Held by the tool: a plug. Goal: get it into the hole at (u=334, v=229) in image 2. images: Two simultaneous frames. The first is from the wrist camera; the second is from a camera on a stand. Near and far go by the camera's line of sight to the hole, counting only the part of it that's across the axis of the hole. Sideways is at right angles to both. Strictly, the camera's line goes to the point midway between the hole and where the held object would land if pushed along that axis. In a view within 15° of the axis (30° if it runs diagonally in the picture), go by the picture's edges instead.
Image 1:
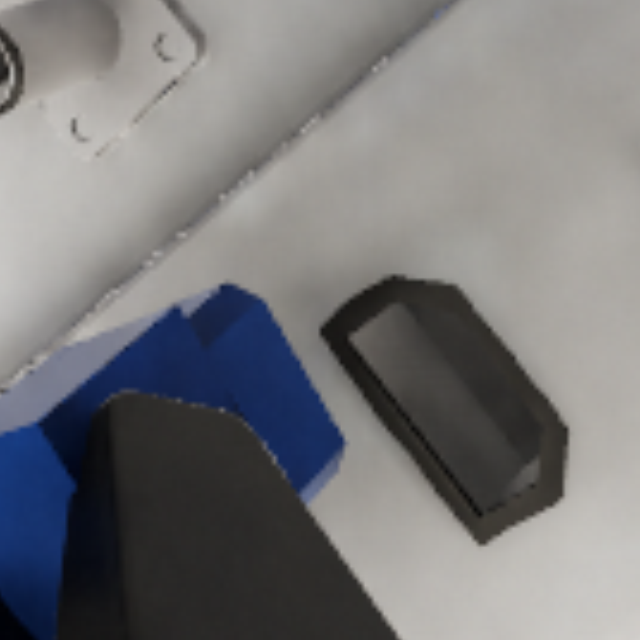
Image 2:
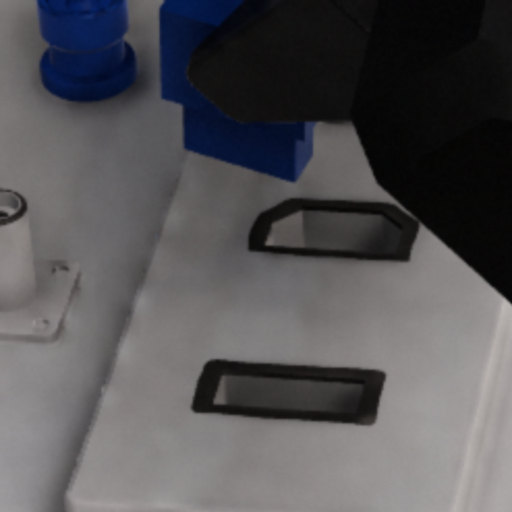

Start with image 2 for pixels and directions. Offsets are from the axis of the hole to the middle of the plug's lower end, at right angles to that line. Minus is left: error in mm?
-10.5 mm
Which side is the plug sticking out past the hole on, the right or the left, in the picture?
left
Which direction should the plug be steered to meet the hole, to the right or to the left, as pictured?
It should be steered to the right.
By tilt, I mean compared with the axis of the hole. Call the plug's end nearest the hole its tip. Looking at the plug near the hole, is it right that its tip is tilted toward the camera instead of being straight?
No
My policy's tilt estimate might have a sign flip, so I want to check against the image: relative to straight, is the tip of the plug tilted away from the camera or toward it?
The tip is tilted away from the camera.
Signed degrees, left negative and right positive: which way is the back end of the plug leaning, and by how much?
+3.2°
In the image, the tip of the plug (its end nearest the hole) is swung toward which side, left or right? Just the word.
left
